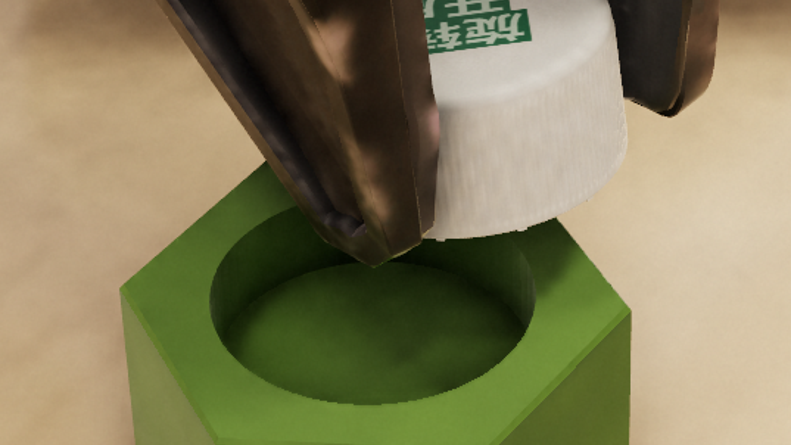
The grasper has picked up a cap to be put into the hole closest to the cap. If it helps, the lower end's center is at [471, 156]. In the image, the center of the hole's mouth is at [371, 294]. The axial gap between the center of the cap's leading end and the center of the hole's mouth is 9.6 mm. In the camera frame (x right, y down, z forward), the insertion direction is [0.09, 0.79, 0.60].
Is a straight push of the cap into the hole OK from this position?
No. Tilt the cap's top 5° to the right and 7° nearer to the camera, pivoting on its lower end. Move the cap 10.0 mm to the left and 8.9 mm nearer to the camera. Then guide it straight in.

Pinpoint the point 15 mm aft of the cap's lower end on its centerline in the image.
[453, 22]

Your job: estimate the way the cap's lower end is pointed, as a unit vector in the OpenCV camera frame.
[0.17, 0.86, 0.49]

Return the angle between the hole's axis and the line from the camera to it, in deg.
49°

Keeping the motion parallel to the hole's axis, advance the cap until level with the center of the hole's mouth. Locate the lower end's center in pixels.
[472, 232]

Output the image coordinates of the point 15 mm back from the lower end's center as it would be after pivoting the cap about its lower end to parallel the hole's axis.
[468, 31]

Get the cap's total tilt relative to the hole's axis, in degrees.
9°
